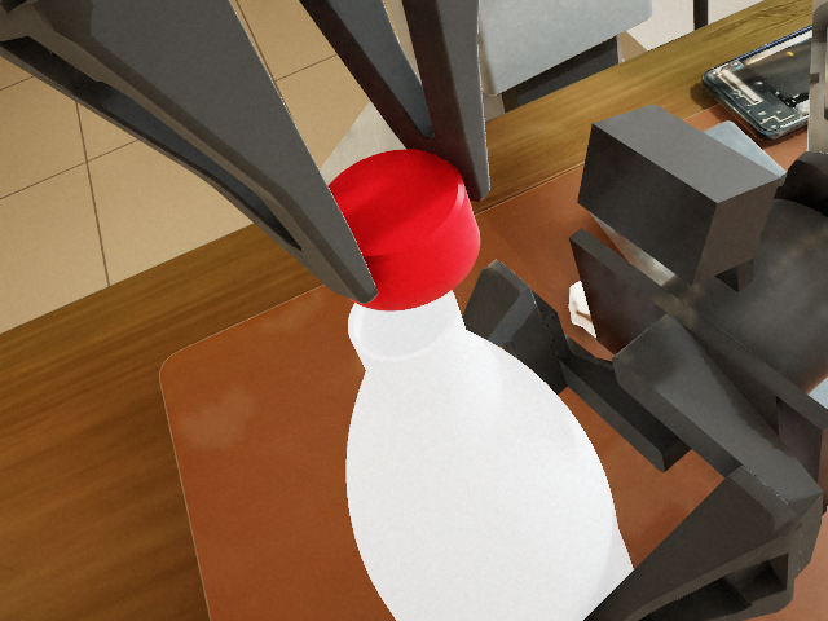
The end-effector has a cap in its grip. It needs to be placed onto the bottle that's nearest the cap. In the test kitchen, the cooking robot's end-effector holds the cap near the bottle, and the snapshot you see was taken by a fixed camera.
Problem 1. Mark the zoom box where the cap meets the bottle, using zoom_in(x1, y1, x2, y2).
zoom_in(300, 200, 580, 480)
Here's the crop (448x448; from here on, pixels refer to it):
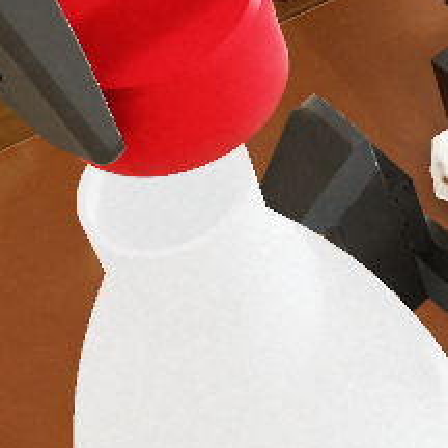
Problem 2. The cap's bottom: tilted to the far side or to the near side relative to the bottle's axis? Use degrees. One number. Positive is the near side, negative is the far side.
0
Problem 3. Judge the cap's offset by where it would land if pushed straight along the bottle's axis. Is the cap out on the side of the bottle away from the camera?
Yes
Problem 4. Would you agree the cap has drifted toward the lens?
No
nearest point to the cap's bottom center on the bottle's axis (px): (132, 106)
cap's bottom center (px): (170, 84)
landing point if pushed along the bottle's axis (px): (198, 162)
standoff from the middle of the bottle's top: 16 mm
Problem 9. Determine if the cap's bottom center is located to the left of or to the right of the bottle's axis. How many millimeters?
right, 6 mm
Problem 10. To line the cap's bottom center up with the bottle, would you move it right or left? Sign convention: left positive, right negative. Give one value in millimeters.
6
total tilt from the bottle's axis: 1°
